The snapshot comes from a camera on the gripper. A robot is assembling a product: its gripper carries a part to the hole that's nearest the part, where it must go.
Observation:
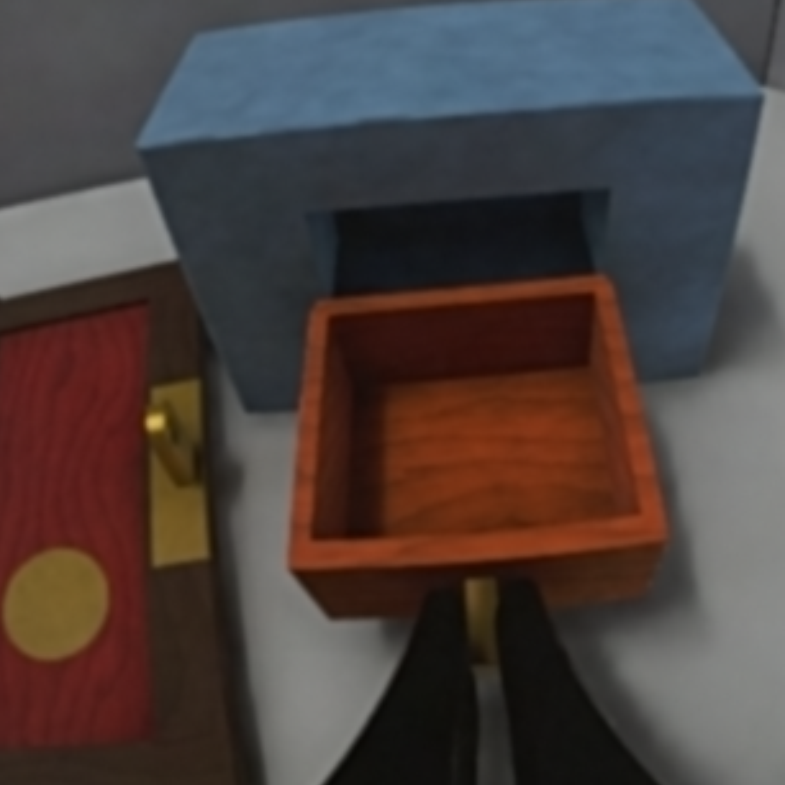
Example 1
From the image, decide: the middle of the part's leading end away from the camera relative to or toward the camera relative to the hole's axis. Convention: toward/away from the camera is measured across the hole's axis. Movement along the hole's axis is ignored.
Away
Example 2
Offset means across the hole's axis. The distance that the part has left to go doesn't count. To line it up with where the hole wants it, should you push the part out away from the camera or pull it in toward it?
Pull in
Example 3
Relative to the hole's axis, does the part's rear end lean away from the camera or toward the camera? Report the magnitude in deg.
Away, 3°
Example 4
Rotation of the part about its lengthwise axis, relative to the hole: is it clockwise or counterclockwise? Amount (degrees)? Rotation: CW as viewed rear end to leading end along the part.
Counterclockwise, 1°
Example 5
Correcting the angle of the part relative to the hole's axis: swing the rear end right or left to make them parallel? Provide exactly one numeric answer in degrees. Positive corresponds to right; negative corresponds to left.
1
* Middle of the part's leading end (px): (465, 329)
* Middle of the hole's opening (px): (461, 256)
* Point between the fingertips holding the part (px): (485, 631)
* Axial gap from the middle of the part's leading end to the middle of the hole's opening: 8.6 mm
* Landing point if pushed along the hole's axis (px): (462, 297)
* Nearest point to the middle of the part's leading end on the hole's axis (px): (464, 288)
